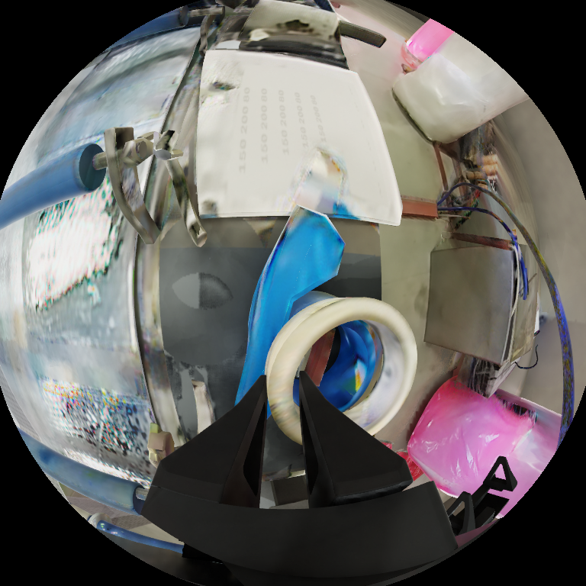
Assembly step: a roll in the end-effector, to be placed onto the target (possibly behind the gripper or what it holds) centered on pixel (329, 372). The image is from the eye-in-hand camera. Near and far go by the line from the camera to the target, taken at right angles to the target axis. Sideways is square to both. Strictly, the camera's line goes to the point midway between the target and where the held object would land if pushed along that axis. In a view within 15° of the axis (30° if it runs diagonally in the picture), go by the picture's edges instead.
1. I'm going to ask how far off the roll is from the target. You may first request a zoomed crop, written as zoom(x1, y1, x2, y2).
zoom(190, 220, 440, 470)
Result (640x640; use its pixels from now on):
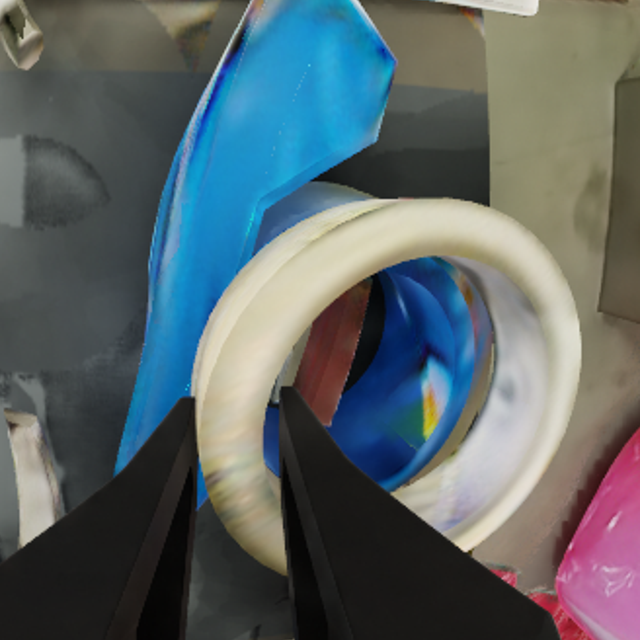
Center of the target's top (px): (357, 390)
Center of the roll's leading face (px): (382, 382)
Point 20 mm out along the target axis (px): (386, 419)
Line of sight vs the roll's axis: 34.4°
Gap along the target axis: 16.4 mm
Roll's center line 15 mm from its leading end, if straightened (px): (408, 406)
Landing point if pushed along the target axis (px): (358, 361)

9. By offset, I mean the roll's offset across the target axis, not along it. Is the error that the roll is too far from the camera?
No

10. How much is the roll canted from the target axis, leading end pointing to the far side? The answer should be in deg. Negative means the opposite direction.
0.8
